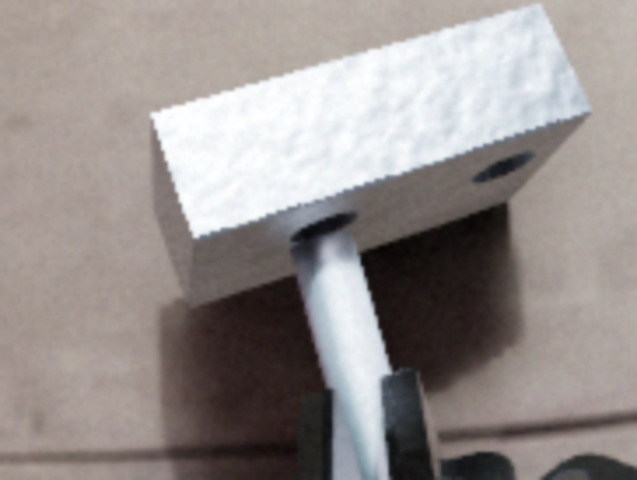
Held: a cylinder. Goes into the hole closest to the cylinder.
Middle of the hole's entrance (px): (324, 227)
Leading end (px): (320, 240)
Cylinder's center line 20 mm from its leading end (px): (348, 342)
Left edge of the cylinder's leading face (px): (289, 249)
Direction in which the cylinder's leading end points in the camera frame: [-0.25, -0.93, 0.28]
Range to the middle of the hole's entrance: 20.2 cm
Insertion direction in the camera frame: [-0.35, -0.89, 0.31]
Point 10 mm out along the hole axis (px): (343, 275)
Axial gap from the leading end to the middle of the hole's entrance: 2 mm
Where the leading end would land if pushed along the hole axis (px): (316, 230)
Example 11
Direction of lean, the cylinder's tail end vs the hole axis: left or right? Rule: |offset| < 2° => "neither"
Left
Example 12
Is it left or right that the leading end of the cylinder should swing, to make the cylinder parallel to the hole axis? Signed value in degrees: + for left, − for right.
6
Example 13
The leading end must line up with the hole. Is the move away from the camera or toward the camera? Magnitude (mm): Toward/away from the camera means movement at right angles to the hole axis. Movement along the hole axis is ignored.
Unclear from this view: probably between 3 mm toward and 10 mm away. I'd look again from closer, or from another side.
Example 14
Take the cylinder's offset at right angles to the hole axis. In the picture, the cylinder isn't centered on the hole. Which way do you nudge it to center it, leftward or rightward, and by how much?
Rightward, 2 mm
